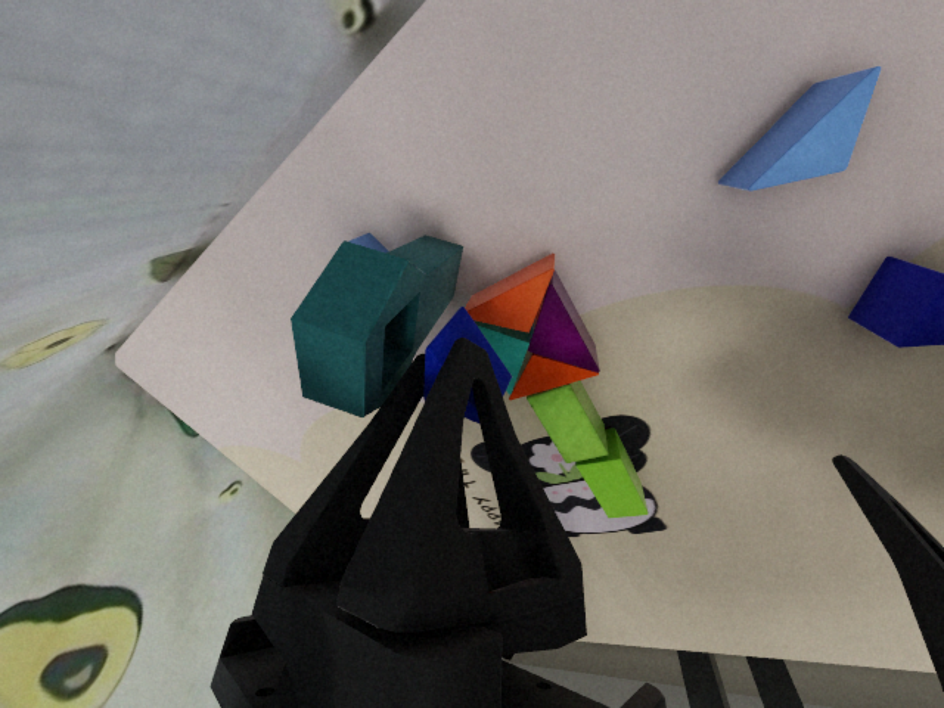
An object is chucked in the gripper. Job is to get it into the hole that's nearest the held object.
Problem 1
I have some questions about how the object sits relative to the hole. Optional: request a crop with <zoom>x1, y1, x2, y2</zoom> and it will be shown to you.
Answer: <zoom>350, 240, 540, 430</zoom>
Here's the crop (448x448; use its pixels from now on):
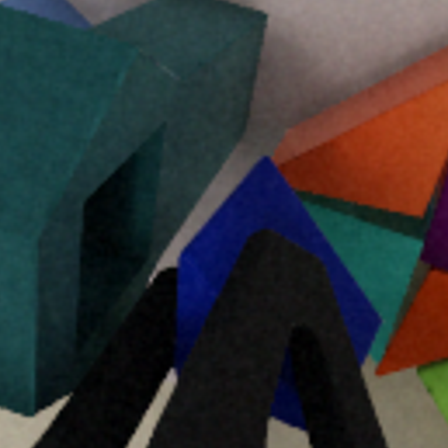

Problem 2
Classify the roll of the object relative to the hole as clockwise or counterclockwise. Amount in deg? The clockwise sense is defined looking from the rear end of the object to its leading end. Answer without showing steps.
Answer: 8° counterclockwise

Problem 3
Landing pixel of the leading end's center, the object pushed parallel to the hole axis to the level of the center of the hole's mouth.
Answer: (126, 234)

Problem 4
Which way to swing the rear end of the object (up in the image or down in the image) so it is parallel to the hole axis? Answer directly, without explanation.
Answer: Up

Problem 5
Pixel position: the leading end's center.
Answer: (218, 264)

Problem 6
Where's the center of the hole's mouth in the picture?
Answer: (122, 234)

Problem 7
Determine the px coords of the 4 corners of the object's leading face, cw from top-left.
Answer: (262, 151), (247, 272), (172, 377), (176, 252)

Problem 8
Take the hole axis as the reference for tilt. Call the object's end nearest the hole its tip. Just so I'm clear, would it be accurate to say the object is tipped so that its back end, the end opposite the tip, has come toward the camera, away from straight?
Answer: Yes

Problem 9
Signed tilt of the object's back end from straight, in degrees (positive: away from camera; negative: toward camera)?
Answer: -7°

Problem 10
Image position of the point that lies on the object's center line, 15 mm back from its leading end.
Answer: (302, 297)

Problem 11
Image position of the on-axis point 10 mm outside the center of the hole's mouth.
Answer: (180, 253)

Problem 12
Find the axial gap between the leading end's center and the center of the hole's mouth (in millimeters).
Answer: 15.9
